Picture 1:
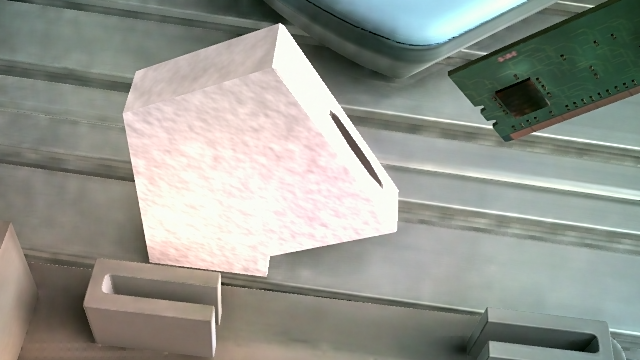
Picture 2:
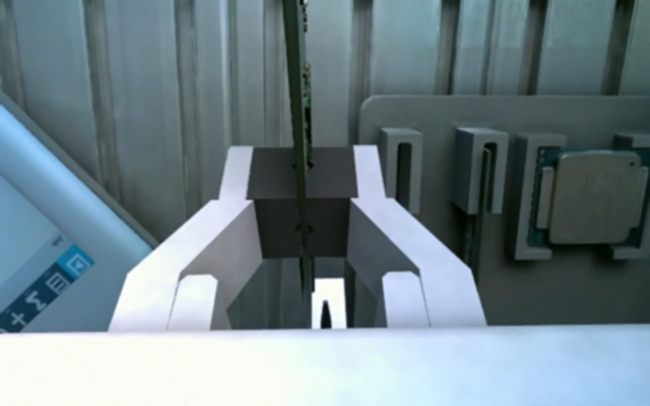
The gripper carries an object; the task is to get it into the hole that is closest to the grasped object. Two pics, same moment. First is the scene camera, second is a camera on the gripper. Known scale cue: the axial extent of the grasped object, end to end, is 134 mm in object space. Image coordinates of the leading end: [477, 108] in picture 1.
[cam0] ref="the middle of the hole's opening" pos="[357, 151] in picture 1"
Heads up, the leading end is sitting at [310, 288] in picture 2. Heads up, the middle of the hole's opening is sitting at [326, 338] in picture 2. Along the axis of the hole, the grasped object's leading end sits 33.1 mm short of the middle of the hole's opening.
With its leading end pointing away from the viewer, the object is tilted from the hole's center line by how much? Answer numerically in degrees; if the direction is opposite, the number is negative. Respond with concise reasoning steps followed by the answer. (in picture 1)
If it were straight, the object would be seen about 78° from end-on
It's seen about 71° from end-on
Its rear end leans 78 - 71 = 7° toward the viewer, so its leading end points away from the viewer
So: 7
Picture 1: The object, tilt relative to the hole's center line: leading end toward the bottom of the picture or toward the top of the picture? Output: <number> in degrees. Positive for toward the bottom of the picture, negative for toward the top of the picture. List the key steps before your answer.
Leading end at [477, 108]
30 mm back along its center line: [590, 63]
If it were straight, that would be at [597, 78]
The difference has a component of 16.4 px toward the top of the picture
At about 4.16 px/mm, that's 16.4 / 4.16 = 3.9 mm
Its rear end leans asin(3.9 / 30) = 7° that way, so its leading end points toward the bottom of the picture
So: 7
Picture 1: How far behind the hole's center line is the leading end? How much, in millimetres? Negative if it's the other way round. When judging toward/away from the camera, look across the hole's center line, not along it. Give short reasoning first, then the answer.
Picture 1: leading end at [477, 108], hole at [357, 151]
Picture 2: leading end at [310, 288], hole at [326, 338]
Let g be the gap along the axis, d the offset away from picture 1's camera, and s the offset downward in picture 1
s ≈ -3.4 mm
In picture 1 it looks 32.7 mm out along the axis: 0.93 g + 0.36 d = 32.7
In picture 2 it looks -6.1 mm across the axis (right is positive): -0.71 d + 0.7 s = -6.1
Solving: g = 33.1 mm, d = 5.2 mm
So: 5.2
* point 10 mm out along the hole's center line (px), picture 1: [392, 143]
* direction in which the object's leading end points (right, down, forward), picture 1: [-0.79, 0.31, 0.53]
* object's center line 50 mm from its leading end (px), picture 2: [306, 211]
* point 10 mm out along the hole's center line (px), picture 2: [326, 326]
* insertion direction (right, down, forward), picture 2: [-0.01, 0.69, 0.72]
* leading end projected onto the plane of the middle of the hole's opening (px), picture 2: [310, 335]
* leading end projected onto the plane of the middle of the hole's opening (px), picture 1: [361, 138]
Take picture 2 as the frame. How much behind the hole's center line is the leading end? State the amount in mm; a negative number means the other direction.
1.5
